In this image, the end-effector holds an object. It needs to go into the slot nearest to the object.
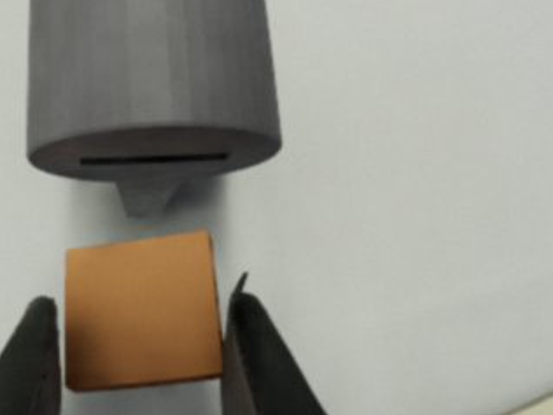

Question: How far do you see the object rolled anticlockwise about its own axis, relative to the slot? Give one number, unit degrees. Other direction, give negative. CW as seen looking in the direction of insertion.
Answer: 14

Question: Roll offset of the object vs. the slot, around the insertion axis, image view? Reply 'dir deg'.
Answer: ccw 14

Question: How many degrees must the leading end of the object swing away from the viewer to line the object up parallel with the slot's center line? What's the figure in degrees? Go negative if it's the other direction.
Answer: -20

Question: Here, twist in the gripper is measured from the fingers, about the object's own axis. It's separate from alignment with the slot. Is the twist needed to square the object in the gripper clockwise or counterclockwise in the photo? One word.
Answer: clockwise

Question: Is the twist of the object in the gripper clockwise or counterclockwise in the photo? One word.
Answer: counterclockwise

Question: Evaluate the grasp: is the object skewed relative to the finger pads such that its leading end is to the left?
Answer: Yes

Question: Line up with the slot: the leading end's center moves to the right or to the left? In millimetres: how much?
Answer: Right, 3.7 mm

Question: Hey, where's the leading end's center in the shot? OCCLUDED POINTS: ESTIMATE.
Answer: (137, 244)

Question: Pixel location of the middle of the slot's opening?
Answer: (154, 159)

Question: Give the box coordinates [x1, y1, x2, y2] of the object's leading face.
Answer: [64, 227, 211, 258]

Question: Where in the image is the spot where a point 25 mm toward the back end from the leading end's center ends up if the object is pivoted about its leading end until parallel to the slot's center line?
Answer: (143, 384)

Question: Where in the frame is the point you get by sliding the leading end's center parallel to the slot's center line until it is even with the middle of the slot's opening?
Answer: (134, 160)

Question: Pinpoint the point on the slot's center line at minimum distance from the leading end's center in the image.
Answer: (158, 243)
